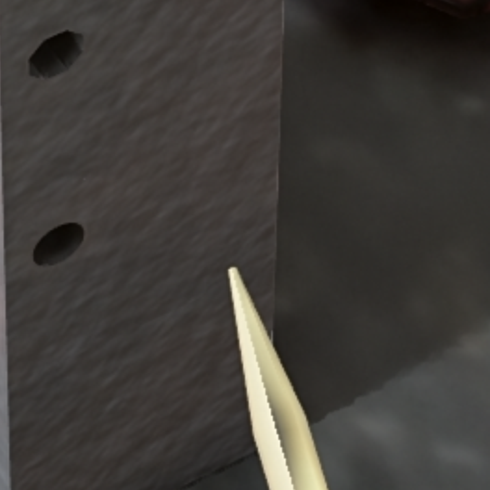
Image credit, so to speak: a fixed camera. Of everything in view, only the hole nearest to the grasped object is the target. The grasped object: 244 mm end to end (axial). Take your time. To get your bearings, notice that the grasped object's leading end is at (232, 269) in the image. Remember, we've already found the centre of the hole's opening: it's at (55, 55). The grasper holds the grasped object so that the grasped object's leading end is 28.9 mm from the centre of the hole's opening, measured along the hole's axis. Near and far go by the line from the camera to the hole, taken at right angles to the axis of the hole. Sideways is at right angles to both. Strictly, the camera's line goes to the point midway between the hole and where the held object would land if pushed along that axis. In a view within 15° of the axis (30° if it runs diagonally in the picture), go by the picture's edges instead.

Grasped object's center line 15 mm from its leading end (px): (276, 415)
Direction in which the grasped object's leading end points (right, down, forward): [-0.27, -0.86, 0.44]
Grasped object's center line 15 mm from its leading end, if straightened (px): (318, 383)
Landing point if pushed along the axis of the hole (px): (74, 60)
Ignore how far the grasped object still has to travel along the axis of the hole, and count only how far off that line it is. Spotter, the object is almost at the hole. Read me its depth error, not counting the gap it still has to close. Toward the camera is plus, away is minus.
-2.6 mm
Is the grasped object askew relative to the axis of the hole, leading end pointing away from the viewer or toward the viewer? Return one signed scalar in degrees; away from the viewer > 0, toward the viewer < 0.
-7
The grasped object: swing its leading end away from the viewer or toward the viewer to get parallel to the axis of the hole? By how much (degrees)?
7° away
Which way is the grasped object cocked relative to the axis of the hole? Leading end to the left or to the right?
Right
